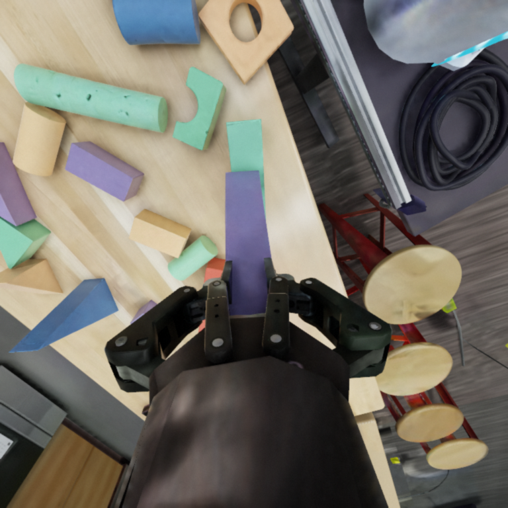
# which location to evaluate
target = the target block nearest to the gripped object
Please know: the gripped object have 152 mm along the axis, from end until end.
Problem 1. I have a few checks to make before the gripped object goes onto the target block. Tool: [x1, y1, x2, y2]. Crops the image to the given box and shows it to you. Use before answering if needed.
[130, 70, 370, 310]
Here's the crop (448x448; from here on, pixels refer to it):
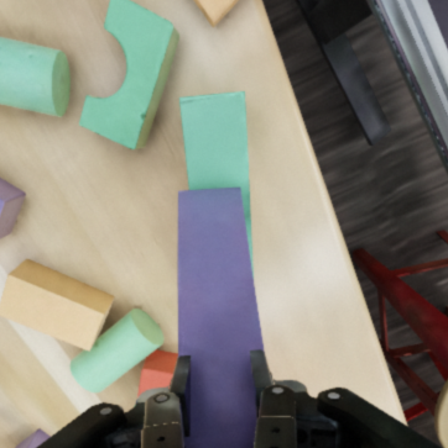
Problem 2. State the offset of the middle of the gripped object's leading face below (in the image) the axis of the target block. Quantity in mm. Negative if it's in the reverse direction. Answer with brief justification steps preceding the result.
Leading end at (214, 250), target block at (222, 231)
Gap along the axis ≈ 2.1 mm
Pushed straight on, it lands at (214, 249)
Its miss has a component of 17.6 px down in the image
Scale that way ≈ 1.56 px/mm
Offset = 17.6 / 1.56 = 11.3 mm
Answer: 11.3
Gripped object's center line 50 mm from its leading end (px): (212, 276)
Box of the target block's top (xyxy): [177, 91, 257, 340]
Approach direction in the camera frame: [-0.02, -0.47, 0.88]
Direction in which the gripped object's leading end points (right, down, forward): [-0.02, -0.47, 0.88]
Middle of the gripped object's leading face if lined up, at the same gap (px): (222, 232)
